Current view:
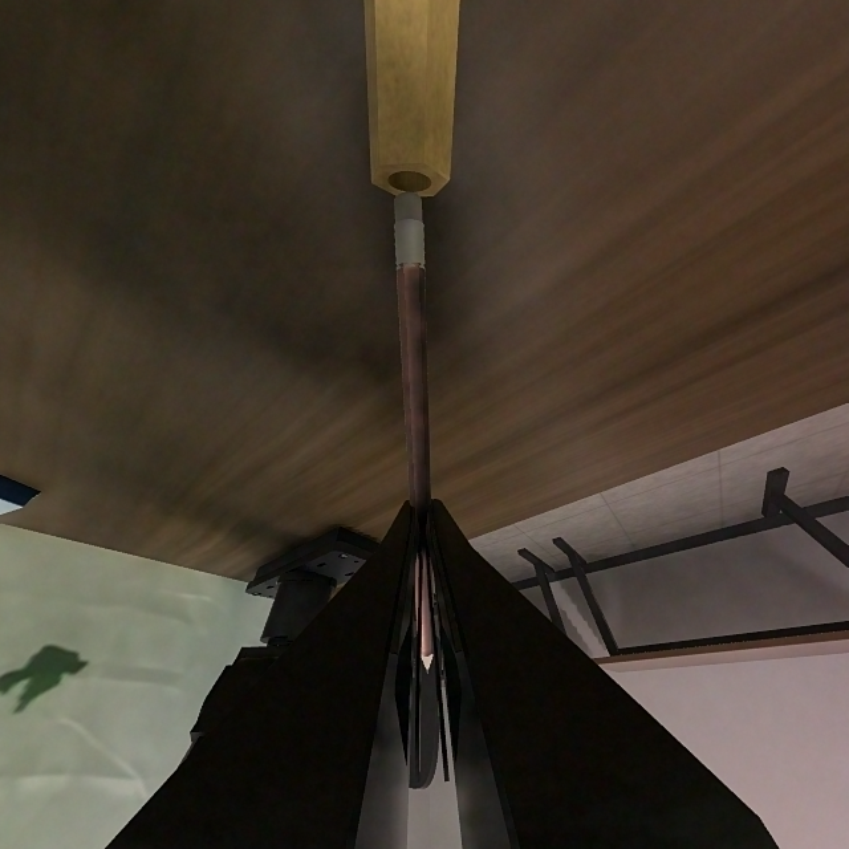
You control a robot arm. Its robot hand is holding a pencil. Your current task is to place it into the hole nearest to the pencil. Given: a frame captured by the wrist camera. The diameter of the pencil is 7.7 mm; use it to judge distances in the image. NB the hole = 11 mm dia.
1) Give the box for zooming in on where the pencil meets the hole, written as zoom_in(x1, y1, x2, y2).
zoom_in(300, 110, 520, 330)
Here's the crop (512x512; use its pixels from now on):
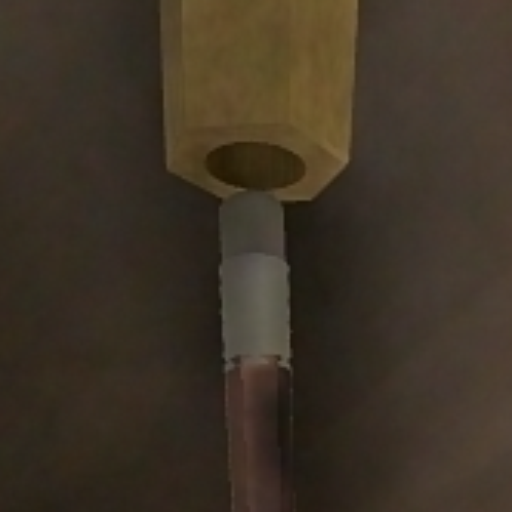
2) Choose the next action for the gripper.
Swing the pencil's tail end 3° to the left and 5° further from the camera, pivoting on its leading end. Move the pencil 3.0 mm further from the camera. Then push it straight in.
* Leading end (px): (251, 202)
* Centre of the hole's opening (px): (255, 167)
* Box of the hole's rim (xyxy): [204, 141, 306, 190]
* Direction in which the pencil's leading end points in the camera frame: [-0.03, -0.95, -0.31]
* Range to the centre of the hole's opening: 8.9 cm
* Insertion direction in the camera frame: [0.03, -0.92, -0.40]
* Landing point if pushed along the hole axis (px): (251, 153)
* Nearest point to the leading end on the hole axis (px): (255, 214)
